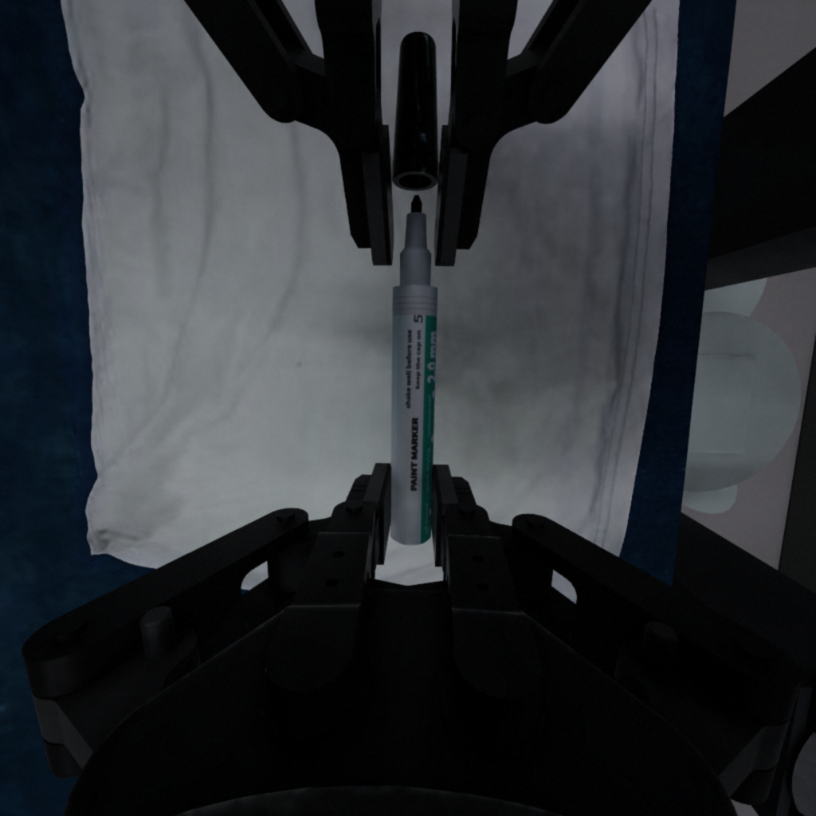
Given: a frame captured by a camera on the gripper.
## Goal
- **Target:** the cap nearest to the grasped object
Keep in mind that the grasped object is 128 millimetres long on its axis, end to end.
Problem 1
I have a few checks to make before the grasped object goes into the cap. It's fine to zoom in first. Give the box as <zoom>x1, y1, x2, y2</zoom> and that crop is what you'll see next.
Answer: <zoom>360, 140, 490, 270</zoom>
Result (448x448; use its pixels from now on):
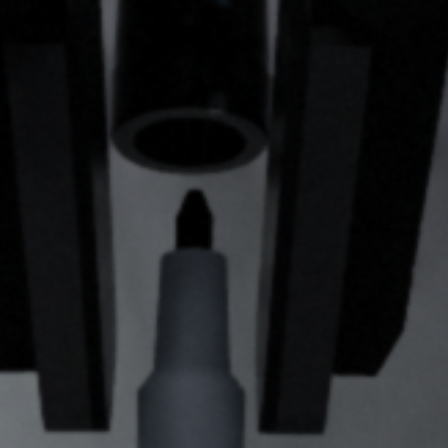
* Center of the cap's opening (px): [189, 143]
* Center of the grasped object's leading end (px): [195, 191]
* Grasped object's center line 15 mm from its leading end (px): [192, 346]
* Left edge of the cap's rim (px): [132, 142]
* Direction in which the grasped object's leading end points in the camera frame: [0.02, -0.99, -0.15]
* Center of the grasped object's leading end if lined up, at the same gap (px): [188, 197]
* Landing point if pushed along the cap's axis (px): [196, 135]
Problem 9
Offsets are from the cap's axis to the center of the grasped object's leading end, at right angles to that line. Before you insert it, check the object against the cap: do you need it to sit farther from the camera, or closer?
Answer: Farther
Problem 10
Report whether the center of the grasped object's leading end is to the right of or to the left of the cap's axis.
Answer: Right
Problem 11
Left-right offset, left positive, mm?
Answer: -0.7 mm
